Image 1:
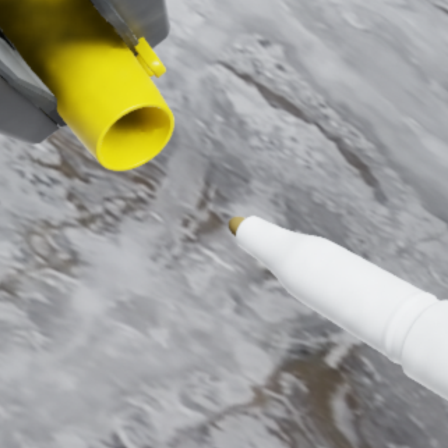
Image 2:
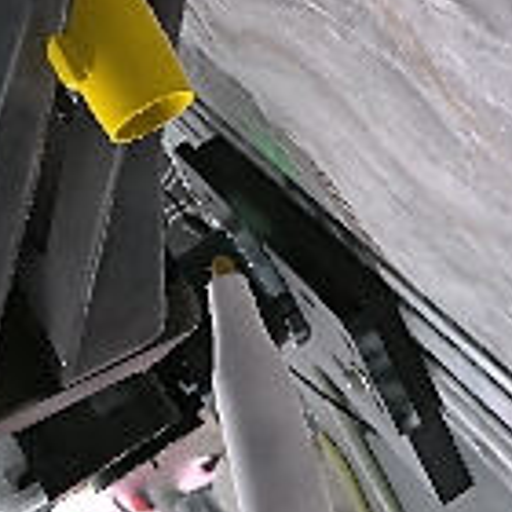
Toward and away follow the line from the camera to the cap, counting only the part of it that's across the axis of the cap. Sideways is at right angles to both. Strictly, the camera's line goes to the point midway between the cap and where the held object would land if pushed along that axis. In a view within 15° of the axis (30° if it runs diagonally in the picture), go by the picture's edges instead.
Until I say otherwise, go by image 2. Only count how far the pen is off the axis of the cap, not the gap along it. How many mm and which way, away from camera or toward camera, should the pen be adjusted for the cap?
3 mm away from the camera.
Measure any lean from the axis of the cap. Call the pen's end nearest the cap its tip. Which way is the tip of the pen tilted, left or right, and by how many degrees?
Right, 14.6 degrees
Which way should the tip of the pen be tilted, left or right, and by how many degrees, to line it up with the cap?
Left, 14.6 degrees
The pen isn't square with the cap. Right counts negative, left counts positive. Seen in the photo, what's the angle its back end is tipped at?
14.6°
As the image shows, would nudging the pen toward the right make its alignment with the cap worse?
No
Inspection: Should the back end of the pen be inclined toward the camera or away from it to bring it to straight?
The back end should be inclined 11.4° away from the camera.
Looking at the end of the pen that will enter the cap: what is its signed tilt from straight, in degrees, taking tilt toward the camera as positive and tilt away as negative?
-11.4°
